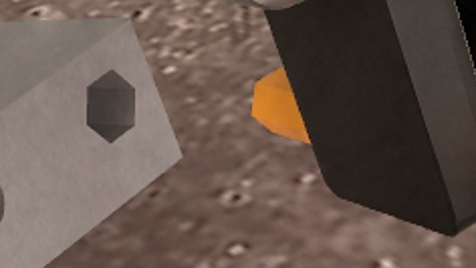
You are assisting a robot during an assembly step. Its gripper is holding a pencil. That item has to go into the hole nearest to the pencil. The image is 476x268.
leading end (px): [277, 100]
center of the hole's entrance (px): [111, 106]
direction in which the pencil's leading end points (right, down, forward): [-0.40, -0.30, 0.87]
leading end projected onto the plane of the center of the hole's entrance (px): [100, 95]
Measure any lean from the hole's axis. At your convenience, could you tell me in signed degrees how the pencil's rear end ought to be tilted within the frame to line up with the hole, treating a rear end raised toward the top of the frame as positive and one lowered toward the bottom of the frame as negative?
+7.5°
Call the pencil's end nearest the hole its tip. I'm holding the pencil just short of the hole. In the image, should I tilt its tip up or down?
Down
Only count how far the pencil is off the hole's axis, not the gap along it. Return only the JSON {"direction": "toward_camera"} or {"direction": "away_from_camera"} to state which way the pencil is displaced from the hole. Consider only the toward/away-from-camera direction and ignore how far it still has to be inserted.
{"direction": "toward_camera"}
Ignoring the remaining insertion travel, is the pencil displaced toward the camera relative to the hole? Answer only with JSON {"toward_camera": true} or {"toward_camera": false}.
{"toward_camera": true}
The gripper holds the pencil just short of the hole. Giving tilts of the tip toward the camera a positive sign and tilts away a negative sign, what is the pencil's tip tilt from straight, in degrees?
-13.6°
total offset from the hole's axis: 2.5 mm
